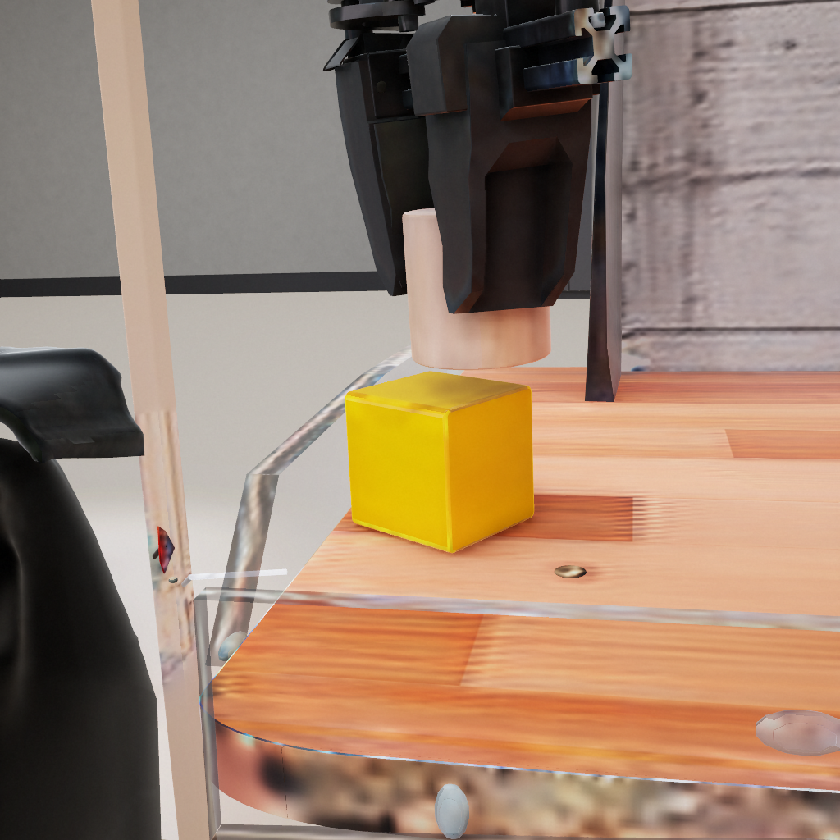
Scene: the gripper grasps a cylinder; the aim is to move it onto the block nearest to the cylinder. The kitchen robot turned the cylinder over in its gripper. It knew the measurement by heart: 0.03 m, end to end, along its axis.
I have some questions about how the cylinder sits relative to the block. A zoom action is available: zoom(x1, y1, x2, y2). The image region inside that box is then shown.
zoom(250, 80, 710, 540)
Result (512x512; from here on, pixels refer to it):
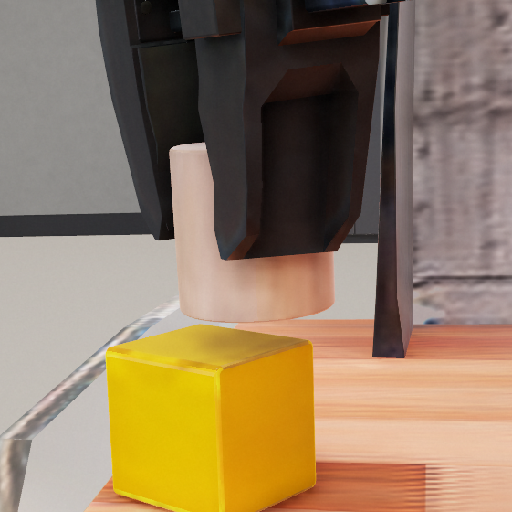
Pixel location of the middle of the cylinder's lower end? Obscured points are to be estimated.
(257, 306)
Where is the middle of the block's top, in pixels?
(208, 343)
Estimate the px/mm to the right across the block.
5.2
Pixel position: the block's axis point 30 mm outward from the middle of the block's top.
(202, 183)
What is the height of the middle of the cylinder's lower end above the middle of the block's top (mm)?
7 mm
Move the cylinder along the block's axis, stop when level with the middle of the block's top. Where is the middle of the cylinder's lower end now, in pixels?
(258, 343)
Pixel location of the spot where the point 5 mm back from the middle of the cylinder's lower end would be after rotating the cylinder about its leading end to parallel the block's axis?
(256, 279)
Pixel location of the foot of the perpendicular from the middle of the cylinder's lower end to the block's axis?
(207, 306)
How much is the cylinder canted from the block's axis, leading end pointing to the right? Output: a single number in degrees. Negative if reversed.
1
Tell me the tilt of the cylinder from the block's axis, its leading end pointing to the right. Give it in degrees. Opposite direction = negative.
1
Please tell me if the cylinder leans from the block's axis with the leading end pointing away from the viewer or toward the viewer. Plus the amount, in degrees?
Away, 1°
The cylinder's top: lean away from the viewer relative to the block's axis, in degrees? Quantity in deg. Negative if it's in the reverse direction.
-1
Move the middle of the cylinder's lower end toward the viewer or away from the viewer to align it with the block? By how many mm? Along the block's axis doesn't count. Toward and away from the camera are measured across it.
Away, 2 mm
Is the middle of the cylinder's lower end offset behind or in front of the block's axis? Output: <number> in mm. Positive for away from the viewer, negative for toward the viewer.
-2
